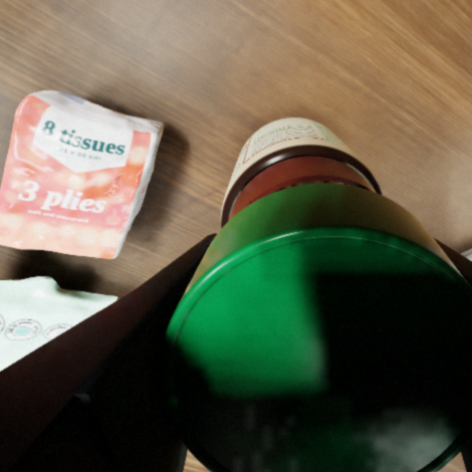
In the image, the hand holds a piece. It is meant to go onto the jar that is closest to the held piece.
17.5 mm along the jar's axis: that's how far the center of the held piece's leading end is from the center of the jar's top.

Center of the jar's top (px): x=314, y=259
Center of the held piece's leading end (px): x=322, y=302
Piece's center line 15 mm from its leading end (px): x=327, y=357
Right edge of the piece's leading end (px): x=447, y=278
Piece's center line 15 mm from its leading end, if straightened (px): x=335, y=359
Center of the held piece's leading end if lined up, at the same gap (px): x=325, y=303
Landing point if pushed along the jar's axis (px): x=312, y=259

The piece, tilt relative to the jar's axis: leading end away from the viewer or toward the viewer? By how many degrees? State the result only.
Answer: 5° away

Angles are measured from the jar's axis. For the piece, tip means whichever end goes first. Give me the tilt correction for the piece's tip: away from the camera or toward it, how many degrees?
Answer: Toward the camera, 5°

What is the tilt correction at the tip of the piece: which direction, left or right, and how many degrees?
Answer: Left, 6°

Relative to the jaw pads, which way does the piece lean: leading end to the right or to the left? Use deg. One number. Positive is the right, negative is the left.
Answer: 0
